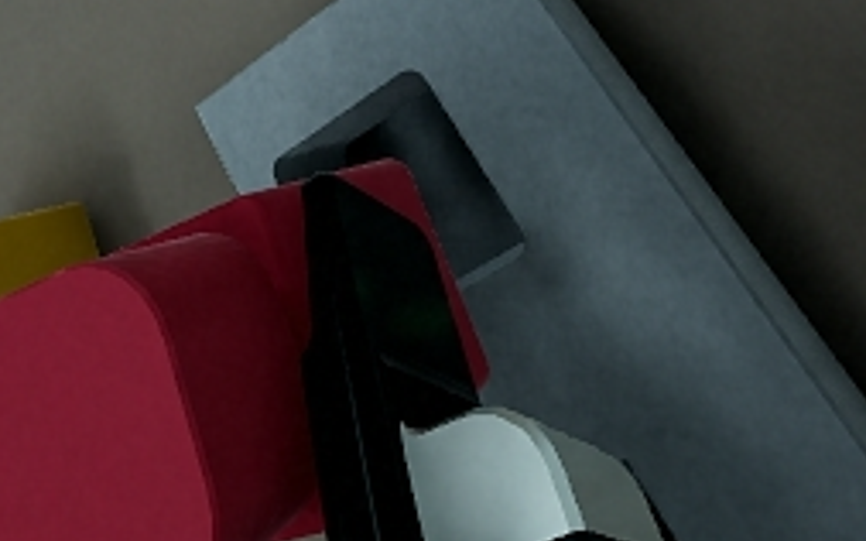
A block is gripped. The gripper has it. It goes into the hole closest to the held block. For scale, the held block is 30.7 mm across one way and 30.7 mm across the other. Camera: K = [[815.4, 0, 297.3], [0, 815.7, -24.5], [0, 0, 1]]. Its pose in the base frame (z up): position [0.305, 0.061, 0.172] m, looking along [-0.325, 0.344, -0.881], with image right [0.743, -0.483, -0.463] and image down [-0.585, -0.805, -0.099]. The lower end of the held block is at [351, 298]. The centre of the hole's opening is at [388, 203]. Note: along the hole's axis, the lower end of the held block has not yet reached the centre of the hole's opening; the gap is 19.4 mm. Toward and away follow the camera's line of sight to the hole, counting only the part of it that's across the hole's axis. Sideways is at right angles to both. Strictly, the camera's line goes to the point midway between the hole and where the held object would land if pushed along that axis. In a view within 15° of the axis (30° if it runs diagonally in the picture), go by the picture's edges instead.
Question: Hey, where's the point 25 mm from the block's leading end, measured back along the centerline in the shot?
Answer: [258, 349]
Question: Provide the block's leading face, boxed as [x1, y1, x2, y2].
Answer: [230, 151, 498, 441]
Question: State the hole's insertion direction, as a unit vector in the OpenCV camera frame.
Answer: [0.46, 0.10, 0.88]
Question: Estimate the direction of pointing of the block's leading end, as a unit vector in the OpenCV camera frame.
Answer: [0.47, 0.12, 0.87]
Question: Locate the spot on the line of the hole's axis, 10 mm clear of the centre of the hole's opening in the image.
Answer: [364, 213]
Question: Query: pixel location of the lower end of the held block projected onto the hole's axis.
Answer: [338, 223]
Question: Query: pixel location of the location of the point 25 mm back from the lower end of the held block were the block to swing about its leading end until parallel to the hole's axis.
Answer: [261, 353]
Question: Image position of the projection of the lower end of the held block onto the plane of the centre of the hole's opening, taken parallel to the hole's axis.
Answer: [401, 267]
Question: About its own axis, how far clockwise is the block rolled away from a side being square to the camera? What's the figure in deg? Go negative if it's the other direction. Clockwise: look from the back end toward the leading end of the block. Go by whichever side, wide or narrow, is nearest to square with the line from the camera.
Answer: 7
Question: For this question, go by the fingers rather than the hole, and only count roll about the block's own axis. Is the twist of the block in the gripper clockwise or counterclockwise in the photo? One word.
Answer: clockwise
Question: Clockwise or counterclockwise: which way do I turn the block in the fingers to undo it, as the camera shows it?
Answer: counterclockwise
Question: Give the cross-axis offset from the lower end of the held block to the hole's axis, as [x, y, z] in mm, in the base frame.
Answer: [3.7, 9.3, 0.0]
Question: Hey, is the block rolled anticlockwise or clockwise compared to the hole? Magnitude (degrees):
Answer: 9° clockwise
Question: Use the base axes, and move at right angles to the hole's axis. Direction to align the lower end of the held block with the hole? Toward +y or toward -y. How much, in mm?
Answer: 9 mm +y
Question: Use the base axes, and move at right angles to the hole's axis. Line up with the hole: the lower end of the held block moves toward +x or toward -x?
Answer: +x
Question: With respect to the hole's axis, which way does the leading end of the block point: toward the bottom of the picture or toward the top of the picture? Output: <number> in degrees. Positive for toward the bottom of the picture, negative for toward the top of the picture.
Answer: 1
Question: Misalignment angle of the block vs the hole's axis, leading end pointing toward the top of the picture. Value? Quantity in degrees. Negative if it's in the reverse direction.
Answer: -1
